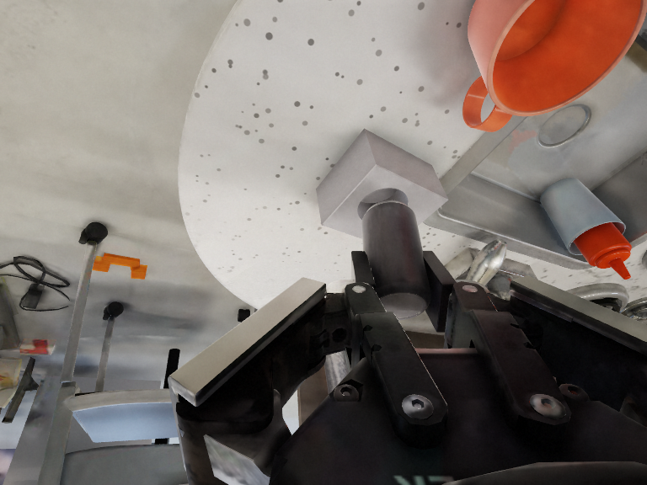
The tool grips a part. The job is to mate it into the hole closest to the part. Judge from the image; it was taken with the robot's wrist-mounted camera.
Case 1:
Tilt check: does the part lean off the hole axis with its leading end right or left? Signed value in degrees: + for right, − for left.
+7
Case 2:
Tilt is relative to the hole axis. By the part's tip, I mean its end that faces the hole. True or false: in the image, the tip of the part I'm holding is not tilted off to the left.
True
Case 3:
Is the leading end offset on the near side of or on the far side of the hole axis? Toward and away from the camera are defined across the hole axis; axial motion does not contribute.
near side
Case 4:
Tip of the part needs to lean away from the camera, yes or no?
No
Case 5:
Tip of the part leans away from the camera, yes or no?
Yes
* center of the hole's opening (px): x=382, y=207
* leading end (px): x=387, y=216
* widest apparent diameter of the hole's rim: 52 px
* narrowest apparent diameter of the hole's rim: 34 px
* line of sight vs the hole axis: 48 degrees
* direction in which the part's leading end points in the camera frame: [0.03, -0.75, 0.66]
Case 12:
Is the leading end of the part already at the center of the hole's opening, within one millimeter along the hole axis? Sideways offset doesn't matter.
no
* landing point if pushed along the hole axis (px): x=379, y=189
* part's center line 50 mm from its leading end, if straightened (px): x=414, y=300
